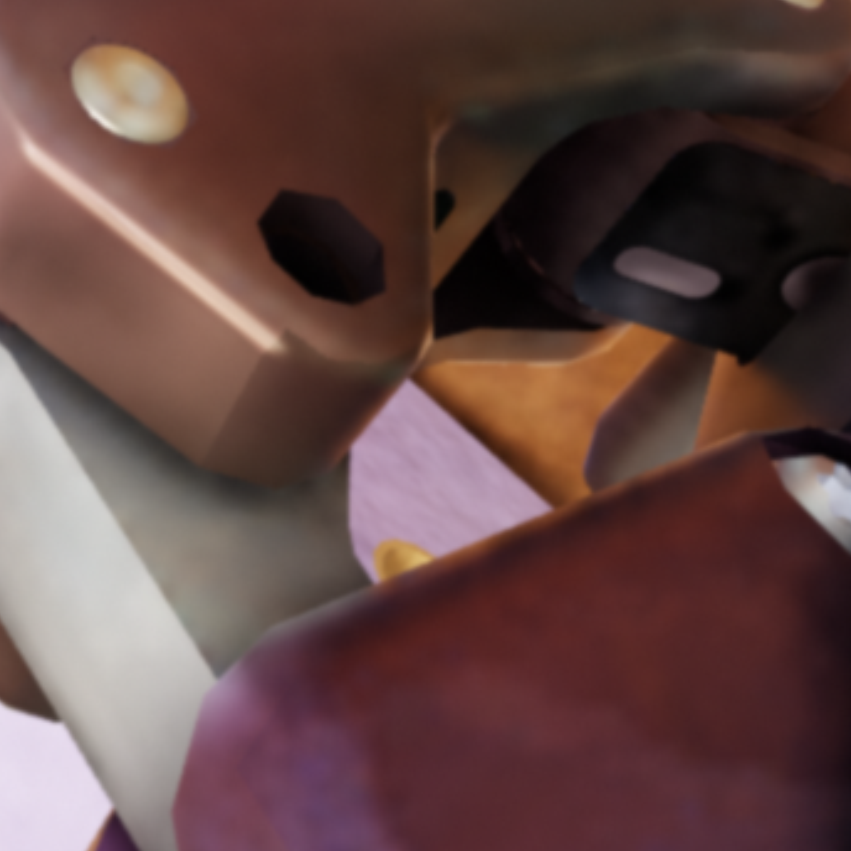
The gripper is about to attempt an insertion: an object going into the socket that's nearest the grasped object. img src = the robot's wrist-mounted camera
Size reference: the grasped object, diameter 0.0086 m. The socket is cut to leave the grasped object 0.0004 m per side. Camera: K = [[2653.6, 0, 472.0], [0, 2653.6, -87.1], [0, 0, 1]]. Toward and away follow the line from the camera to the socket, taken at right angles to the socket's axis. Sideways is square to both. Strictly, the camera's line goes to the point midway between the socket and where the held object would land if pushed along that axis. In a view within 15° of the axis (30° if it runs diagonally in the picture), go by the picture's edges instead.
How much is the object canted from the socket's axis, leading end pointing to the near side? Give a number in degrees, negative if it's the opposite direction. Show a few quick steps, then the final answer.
If it were straight, the object would be seen about 66° from end-on
It's seen about 51° from end-on
Its rear end leans 66 - 51 = 15° to the near side, so its leading end points to the far side
Answer: -15

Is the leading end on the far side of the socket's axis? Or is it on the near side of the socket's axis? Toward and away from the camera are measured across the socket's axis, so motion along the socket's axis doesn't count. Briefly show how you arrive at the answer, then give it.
Leading end at (608, 482), socket at (427, 590)
Gap along the axis ≈ 16.9 mm
Pushed straight in, it lands at (489, 614)
Its miss has a component of 25.3 px to the far side
Scale that way ≈ 5.49 px/mm
Offset = 25.3 / 5.49 = 4.6 mm
Answer: far side

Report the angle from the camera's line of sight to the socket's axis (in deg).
62°

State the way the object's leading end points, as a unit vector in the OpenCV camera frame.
[-0.51, 0.69, 0.52]

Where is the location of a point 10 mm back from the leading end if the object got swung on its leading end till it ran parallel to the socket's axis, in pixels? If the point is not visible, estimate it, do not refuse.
(682, 400)
